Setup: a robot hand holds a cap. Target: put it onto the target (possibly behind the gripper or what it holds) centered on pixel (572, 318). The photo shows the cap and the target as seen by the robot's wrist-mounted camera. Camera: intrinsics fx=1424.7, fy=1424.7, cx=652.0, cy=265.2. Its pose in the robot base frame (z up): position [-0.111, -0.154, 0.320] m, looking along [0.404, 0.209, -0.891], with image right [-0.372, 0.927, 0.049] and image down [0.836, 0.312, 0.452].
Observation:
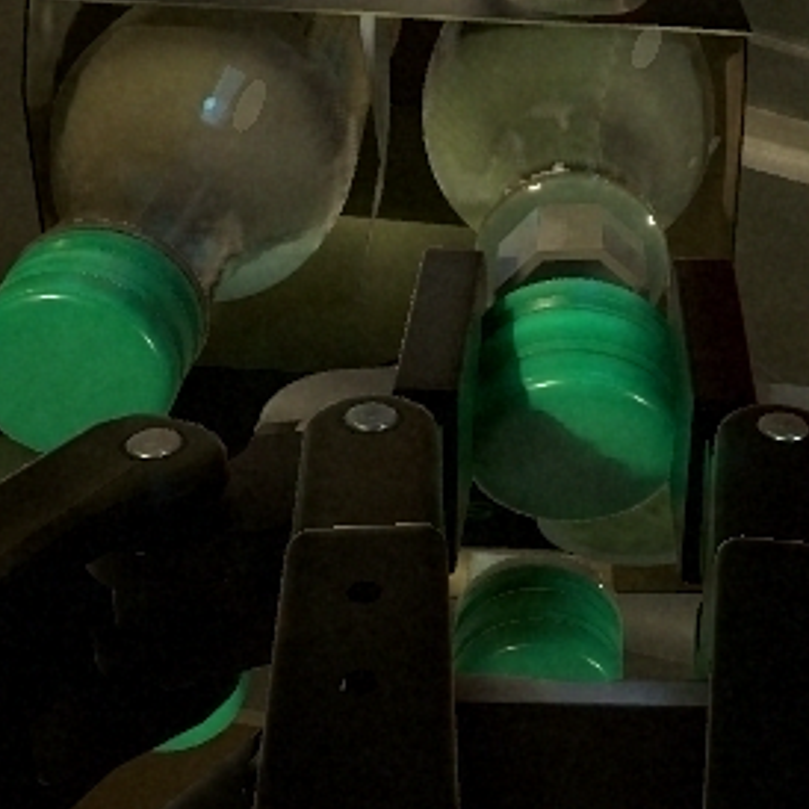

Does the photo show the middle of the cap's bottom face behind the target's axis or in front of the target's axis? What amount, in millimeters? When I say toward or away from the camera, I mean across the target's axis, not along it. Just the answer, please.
Behind, 1.9 mm
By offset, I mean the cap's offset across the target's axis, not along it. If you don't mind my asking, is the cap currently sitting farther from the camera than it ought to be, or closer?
farther
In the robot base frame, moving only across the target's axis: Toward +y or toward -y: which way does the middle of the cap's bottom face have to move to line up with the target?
-y
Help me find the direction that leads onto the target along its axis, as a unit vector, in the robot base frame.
[0.00, 0.00, -1.00]
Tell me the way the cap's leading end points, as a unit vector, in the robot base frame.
[-0.25, -0.09, -0.97]
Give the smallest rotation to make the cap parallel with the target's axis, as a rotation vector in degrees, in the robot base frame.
[5, -14, 0]
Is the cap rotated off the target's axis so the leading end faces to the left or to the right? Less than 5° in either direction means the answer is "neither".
neither
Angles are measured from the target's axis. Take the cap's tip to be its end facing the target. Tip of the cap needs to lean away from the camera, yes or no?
Yes
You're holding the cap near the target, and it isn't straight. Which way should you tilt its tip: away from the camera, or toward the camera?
away
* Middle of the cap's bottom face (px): (572, 353)
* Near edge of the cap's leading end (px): (572, 276)
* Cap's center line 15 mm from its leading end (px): (572, 448)
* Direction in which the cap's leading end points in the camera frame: [-0.04, -0.67, 0.74]
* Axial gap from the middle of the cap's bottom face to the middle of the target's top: 5.4 mm
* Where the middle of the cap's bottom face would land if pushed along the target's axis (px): (572, 331)
